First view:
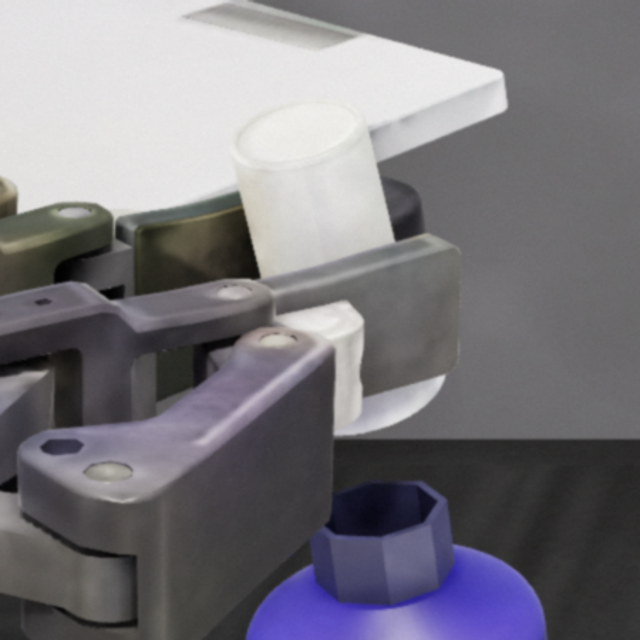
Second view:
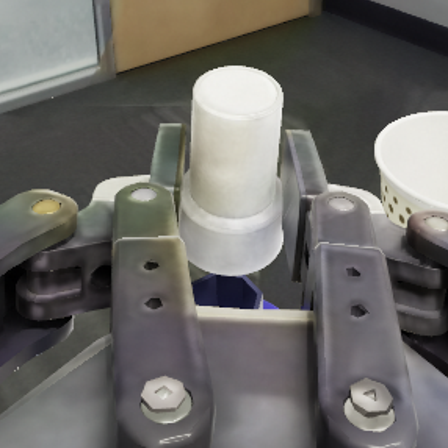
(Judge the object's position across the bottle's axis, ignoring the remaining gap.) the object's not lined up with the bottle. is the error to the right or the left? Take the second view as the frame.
to the right
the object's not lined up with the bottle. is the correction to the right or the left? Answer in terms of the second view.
to the left
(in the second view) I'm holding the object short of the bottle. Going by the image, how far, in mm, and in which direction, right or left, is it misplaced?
3 mm, right
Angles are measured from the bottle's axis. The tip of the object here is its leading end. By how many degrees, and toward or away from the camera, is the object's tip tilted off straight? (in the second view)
9 degrees, away from the camera.
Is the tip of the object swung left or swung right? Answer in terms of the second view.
It's swung left.
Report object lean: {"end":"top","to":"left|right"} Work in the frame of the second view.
{"end":"top","to":"right"}
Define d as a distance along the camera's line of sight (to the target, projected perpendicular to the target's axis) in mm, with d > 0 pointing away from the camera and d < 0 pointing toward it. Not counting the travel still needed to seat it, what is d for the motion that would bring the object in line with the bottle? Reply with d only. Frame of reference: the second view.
2
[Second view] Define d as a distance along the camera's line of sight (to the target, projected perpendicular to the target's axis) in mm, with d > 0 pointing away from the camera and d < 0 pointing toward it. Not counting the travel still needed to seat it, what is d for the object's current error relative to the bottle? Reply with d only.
-2
